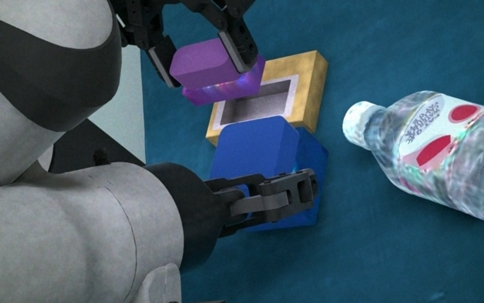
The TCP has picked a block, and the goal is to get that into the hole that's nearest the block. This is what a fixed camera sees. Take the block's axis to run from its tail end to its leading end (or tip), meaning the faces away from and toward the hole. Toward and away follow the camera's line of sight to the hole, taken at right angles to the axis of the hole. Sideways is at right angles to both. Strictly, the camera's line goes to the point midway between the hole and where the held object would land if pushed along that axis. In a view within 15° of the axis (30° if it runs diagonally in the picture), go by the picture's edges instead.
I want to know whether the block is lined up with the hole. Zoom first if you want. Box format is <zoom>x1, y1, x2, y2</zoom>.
<zoom>140, 10, 320, 190</zoom>
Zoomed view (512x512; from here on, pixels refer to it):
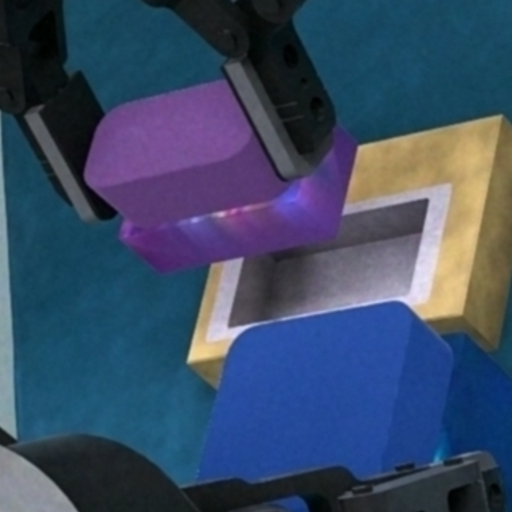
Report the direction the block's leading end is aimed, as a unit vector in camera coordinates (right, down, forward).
[0.57, 0.49, 0.66]
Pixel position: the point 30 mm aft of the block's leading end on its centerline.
(192,149)
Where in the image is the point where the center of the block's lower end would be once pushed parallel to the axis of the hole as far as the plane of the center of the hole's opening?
(323,272)
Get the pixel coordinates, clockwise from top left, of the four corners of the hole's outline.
(249,234), (430,197), (409,295), (226,328)
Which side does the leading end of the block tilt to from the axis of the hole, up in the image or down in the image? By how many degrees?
up, 1°
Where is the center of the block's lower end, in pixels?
(257,209)
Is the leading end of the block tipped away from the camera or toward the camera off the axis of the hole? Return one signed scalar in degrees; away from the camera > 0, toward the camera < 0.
-1
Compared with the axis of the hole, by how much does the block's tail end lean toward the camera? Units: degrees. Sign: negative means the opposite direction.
-1
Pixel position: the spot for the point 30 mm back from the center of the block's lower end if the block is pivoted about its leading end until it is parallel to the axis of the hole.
(194,148)
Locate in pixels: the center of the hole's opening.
(327,263)
